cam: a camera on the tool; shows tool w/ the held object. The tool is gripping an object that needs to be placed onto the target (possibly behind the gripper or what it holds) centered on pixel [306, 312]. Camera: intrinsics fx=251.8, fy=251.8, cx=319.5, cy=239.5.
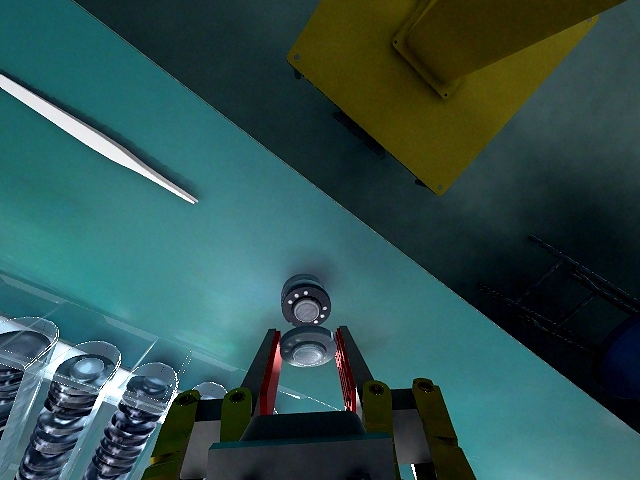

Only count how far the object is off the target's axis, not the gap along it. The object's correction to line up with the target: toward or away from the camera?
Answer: Toward
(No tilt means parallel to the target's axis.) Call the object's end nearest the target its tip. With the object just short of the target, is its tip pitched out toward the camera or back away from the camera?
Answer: Out toward the camera
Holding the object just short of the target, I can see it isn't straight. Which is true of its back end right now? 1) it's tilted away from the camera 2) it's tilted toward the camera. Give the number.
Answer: 1
